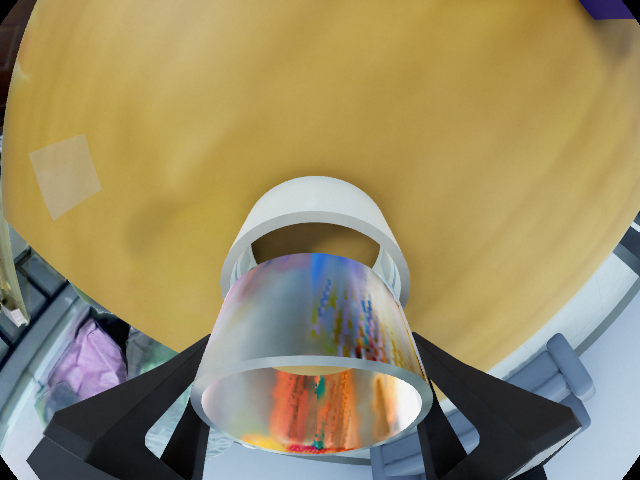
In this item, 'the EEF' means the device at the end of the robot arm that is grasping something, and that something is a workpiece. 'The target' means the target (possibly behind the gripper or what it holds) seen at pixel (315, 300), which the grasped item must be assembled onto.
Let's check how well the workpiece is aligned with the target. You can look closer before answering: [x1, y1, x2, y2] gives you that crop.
[190, 140, 530, 480]
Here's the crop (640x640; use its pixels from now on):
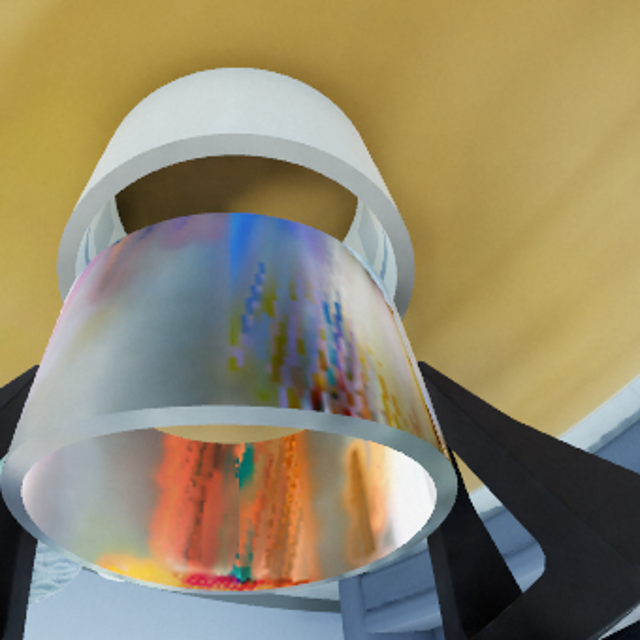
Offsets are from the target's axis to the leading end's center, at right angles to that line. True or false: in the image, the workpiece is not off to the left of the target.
False
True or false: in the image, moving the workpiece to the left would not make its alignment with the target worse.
False
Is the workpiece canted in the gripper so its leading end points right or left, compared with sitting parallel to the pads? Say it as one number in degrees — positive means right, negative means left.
0
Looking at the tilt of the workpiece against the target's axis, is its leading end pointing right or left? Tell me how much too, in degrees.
0 degrees
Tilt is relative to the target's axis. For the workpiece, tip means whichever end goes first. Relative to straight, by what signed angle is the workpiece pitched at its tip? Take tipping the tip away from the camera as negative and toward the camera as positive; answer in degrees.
-2°
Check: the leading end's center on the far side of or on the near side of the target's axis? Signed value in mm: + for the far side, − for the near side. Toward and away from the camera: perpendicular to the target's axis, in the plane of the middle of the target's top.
15.1
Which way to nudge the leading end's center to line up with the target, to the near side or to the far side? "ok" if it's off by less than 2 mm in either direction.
near side
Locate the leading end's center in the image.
(229, 359)
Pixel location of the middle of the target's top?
(235, 302)
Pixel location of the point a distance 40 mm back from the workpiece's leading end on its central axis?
(228, 504)
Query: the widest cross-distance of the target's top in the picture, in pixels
358 px
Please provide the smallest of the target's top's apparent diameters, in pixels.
271 px
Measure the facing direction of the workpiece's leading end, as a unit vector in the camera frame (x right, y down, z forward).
[-0.02, -0.46, 0.89]
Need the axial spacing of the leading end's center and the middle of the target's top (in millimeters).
4.7 mm
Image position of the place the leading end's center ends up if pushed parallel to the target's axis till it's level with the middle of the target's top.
(229, 345)
